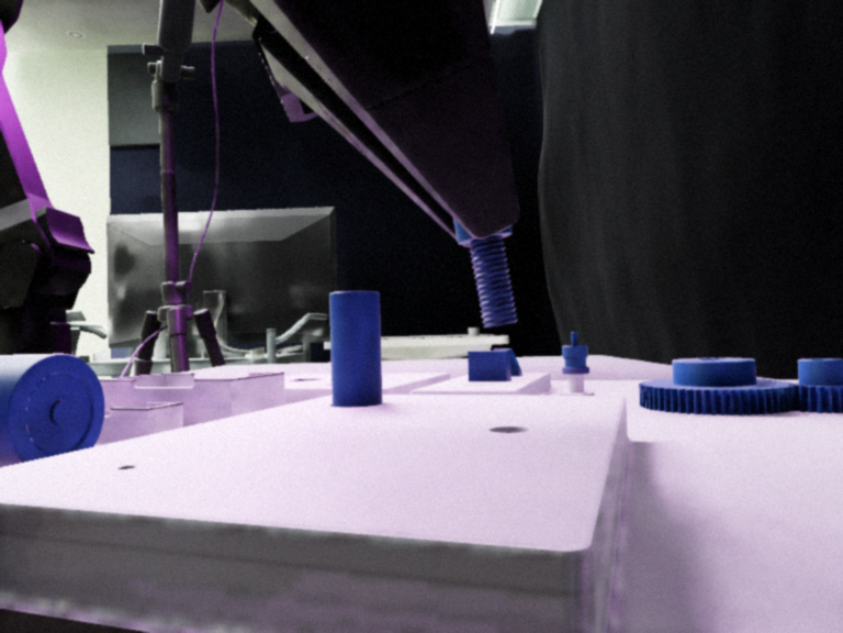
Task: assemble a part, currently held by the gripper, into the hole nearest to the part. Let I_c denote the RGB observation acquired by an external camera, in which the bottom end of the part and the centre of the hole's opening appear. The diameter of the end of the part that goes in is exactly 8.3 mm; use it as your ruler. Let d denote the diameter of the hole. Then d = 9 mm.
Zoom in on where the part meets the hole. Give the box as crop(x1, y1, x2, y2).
crop(350, 210, 630, 490)
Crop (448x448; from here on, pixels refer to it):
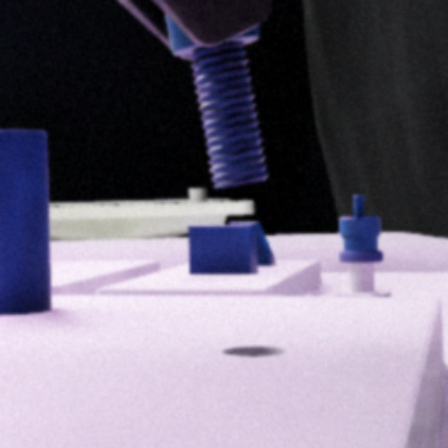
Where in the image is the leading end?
[241, 183]
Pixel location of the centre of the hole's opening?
[255, 350]
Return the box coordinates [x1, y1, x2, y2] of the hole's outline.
[223, 346, 288, 355]
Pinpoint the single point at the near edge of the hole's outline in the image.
[255, 356]
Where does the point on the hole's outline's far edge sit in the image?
[255, 345]
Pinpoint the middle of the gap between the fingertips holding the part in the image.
[219, 45]
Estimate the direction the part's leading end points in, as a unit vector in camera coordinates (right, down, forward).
[0.17, 0.99, -0.02]
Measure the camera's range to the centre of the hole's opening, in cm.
14.5 cm
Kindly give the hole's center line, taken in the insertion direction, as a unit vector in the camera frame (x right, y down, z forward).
[0.03, 1.00, -0.03]
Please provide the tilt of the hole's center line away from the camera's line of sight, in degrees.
81
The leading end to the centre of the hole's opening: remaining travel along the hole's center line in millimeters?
23.5 mm
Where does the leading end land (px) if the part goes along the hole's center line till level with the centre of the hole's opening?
[246, 345]
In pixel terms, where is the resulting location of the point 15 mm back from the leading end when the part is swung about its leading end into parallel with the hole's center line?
[237, 81]
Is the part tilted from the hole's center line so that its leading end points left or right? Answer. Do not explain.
Right
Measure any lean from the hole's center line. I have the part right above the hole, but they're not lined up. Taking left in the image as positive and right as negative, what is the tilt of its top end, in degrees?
8°
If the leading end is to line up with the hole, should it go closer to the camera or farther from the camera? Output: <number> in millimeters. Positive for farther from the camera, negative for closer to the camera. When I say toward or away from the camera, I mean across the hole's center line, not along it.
-4.8
